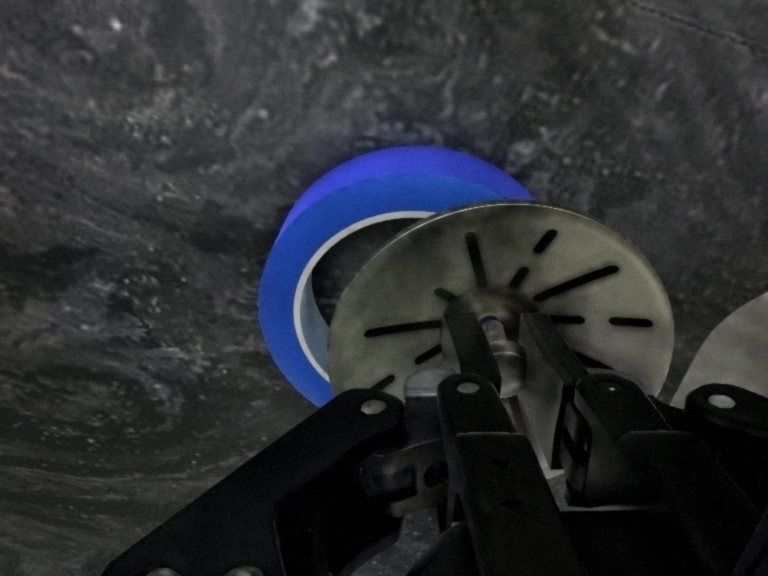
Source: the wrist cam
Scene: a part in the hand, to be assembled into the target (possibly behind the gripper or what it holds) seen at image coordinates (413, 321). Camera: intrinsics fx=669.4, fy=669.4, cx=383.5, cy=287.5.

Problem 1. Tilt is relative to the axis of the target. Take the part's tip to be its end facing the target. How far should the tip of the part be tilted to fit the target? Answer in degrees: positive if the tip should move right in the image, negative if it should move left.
+3°
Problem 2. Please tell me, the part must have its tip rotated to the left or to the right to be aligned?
To the right.
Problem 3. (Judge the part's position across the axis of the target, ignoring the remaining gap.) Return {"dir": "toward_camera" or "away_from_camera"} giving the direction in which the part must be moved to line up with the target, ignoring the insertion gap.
{"dir": "away_from_camera"}
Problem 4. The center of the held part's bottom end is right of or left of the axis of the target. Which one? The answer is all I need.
Right
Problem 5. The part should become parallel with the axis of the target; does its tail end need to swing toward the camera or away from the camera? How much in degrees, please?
Away, 2°
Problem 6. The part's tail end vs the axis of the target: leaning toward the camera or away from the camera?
Toward
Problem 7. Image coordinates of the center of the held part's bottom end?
[488, 324]
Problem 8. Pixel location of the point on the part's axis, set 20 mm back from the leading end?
[499, 368]
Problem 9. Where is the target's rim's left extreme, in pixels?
[300, 325]
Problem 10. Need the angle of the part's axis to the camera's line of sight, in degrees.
33°
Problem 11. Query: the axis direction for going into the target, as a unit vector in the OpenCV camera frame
[0.06, -0.52, 0.85]
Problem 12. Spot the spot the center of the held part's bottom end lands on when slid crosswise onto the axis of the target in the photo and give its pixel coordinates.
[411, 388]
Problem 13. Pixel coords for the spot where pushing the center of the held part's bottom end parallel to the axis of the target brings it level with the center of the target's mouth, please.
[480, 262]
